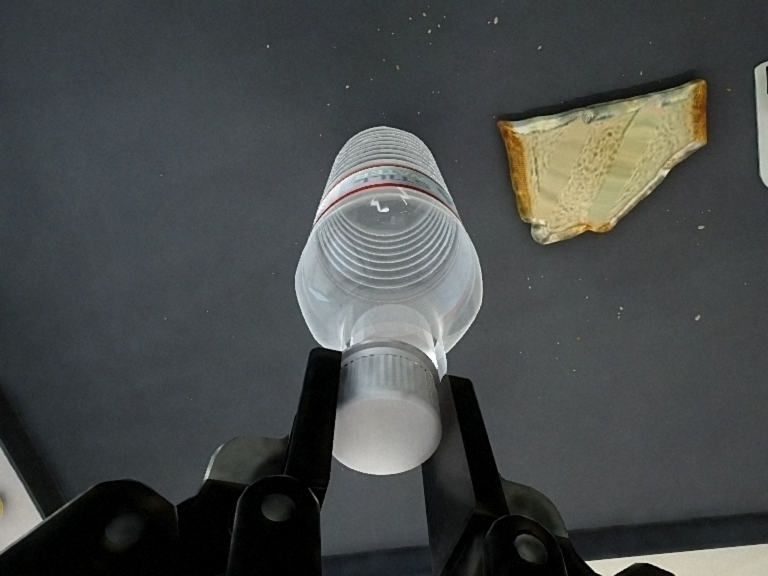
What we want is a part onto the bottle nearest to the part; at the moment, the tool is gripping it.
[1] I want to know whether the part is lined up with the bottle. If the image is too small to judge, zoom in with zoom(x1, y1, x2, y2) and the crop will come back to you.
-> zoom(290, 270, 490, 470)
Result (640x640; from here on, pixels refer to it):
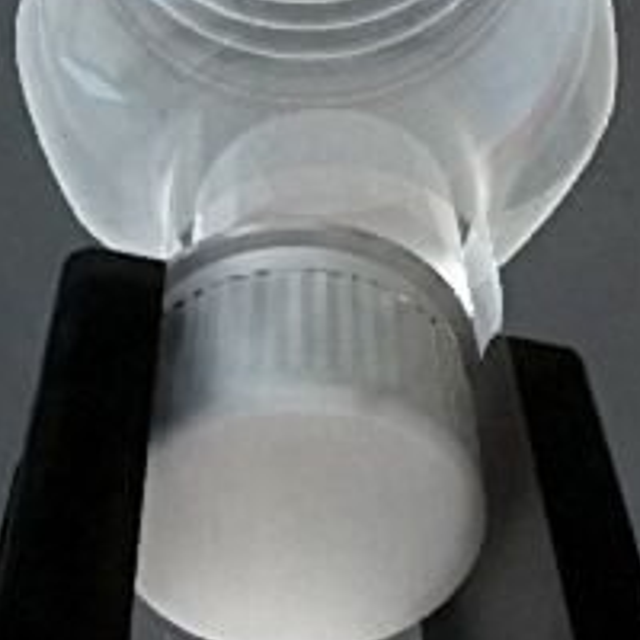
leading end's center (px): (294, 365)
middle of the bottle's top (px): (328, 316)
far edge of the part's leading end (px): (298, 498)
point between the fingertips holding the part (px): (293, 390)
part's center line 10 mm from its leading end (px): (295, 462)
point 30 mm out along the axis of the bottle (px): (340, 599)
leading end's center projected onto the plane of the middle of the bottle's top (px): (293, 317)
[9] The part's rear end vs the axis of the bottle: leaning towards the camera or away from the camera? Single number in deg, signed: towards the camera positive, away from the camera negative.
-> -5
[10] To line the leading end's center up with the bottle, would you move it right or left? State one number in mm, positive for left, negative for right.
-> -3
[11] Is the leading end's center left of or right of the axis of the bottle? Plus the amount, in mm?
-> 3 mm left
